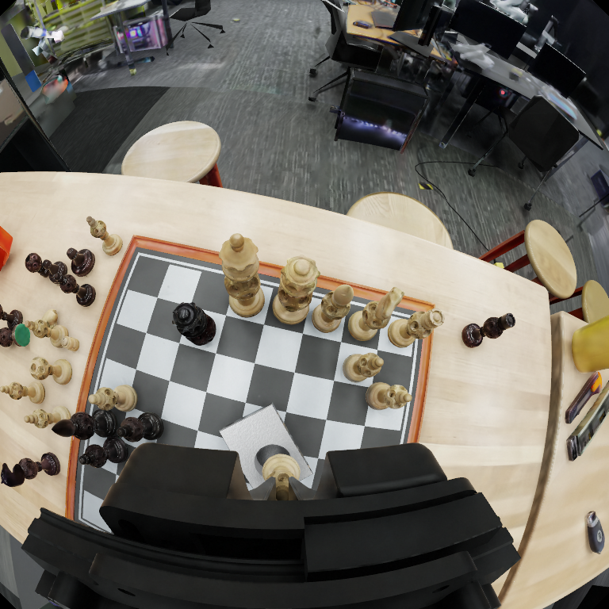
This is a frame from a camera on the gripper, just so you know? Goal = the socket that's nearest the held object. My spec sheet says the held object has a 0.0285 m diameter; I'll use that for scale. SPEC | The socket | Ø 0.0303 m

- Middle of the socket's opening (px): (273, 462)

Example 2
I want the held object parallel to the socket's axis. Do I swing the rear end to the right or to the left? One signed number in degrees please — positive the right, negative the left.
1

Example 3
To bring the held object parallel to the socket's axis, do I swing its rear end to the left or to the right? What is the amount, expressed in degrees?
Right, 1°
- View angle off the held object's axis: 12°
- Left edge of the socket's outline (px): (253, 461)

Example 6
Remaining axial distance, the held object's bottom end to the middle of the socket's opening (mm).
Can't tell exactly from nearly end-on: roughly 5 to 30 mm. A look from the side would settle it.

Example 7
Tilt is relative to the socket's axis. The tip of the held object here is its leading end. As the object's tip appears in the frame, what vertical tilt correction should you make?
Tip tilted up

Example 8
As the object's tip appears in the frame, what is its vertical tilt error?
Tip tilted down
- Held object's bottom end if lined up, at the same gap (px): (273, 467)

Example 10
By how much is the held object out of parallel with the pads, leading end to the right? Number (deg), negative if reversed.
0
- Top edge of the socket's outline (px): (273, 444)
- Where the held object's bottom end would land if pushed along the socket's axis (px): (280, 466)
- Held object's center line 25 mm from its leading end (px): (281, 479)

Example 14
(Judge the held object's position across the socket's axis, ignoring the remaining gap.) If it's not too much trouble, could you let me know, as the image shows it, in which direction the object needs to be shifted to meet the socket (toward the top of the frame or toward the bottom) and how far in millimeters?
Toward the top of the frame, 3.9 mm
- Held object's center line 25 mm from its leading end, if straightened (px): (282, 481)
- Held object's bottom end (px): (281, 471)
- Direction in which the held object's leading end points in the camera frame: [-0.09, 0.36, 0.93]
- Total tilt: 4°
